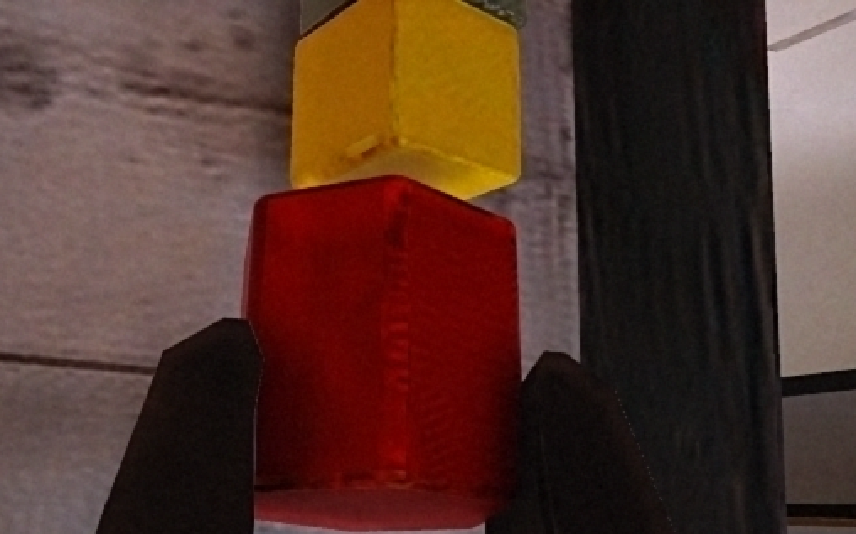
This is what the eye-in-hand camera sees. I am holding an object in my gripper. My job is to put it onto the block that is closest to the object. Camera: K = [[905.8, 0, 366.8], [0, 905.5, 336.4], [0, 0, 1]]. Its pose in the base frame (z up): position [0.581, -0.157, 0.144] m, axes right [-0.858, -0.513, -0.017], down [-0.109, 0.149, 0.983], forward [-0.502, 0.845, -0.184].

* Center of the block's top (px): (402, 187)
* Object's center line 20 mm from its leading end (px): (373, 366)
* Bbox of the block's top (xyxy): [289, 141, 520, 223]
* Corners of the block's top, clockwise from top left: (289, 191), (392, 141), (520, 183), (411, 223)
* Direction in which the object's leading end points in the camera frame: [0.02, -0.94, 0.34]
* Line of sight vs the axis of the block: 70°
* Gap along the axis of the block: 15 mm
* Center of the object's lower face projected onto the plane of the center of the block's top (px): (377, 146)

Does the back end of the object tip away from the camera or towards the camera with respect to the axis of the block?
Towards

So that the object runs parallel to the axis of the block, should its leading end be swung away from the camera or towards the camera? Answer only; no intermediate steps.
Towards

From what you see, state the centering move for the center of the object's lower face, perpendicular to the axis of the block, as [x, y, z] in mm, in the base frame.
[-13.2, 13.1, 0.0]

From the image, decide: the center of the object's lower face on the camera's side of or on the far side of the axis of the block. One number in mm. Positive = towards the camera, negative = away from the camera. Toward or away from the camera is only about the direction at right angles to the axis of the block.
+18

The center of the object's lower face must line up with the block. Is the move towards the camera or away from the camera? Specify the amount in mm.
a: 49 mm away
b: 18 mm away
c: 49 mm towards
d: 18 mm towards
b

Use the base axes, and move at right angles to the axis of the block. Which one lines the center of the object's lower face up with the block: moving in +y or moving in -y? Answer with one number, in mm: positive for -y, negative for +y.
-13

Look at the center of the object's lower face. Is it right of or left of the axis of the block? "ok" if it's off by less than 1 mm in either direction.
Left

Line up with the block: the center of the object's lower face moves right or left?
Right

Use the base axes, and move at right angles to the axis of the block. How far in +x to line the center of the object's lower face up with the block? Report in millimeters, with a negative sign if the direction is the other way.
-13

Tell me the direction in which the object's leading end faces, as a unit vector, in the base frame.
[-0.09, 0.13, -0.99]
